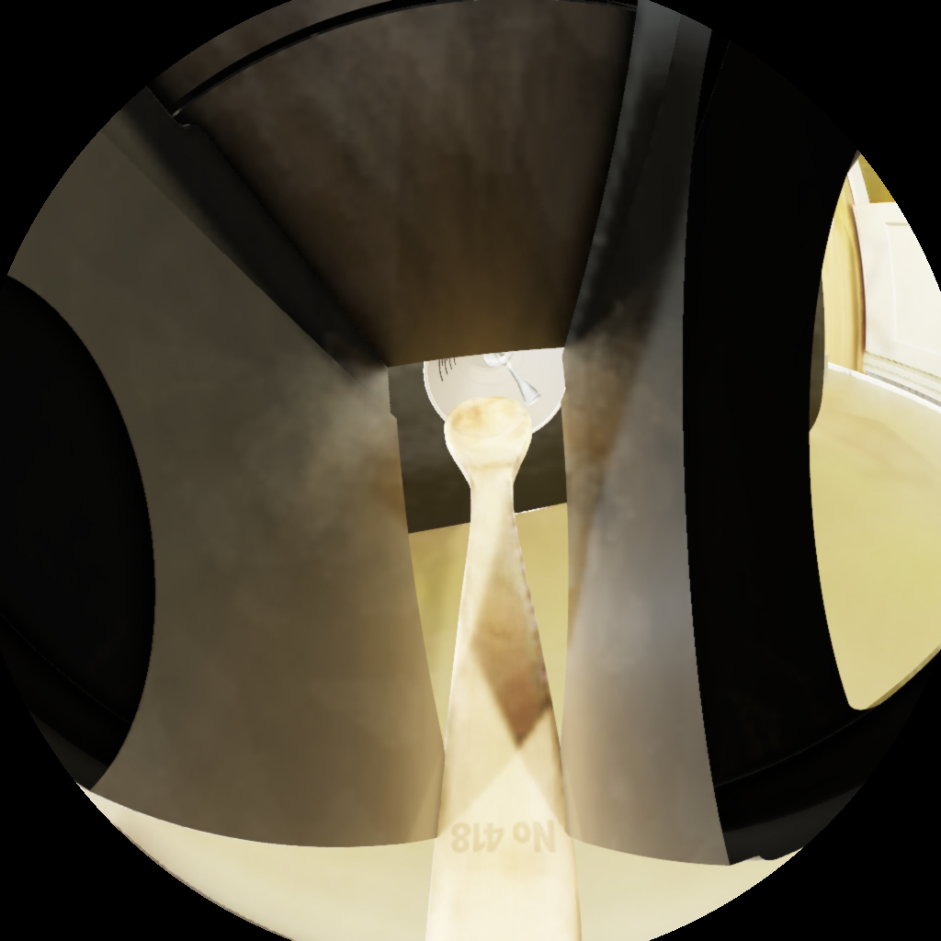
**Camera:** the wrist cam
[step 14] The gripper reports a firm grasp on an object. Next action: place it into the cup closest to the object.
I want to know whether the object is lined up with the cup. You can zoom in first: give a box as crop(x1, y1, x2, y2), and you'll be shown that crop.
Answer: crop(350, 270, 620, 540)
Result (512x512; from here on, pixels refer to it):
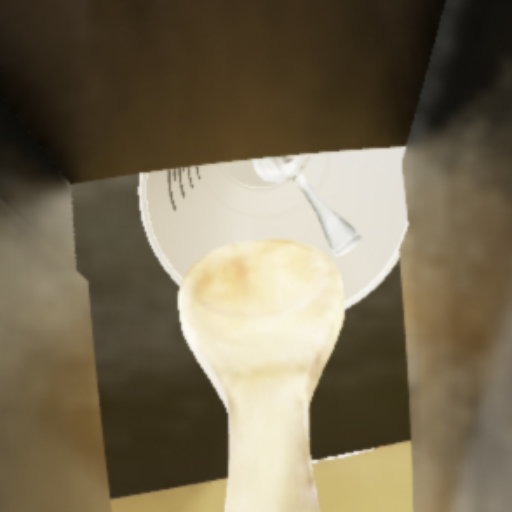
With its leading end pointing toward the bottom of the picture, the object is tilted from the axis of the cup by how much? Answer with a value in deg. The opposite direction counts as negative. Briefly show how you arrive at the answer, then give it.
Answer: Leading end at (256, 247)
50 mm back along its center line: (259, 299)
If it were straight, that would be at (262, 293)
The difference has a component of 6.0 px toward the bottom of the picture
At about 3.56 px/mm, that's 6.0 / 3.56 = 1.7 mm
Its tail end leans asin(1.7 / 50) = 2° that way, so its leading end points toward the top of the picture
Answer: -2
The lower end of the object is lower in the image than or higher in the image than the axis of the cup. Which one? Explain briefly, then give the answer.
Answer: Leading end at (256, 247), cup at (280, 194)
Gap along the axis ≈ 9.0 mm
Pushed straight in, it lands at (255, 241)
Its miss has a component of 47.1 px toward the bottom of the picture
Scale that way ≈ 2.8 px/mm
Offset = 47.1 / 2.8 = 16.8 mm
Answer: Lower
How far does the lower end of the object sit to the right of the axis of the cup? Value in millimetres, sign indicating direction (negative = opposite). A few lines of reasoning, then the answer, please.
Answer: Leading end at (256, 247), cup at (280, 194)
Gap along the axis ≈ 9.0 mm
Pushed straight in, it lands at (255, 241)
Its miss has a component of 24.7 px left
Scale that way ≈ 2.88 px/mm
Offset = 24.7 / 2.88 = 8.6 mm
Answer: -8.6
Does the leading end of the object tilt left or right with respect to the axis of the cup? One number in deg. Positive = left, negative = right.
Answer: -1
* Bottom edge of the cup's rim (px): (277, 321)
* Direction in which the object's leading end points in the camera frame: [0.02, -0.46, 0.89]
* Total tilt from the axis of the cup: 2 deg
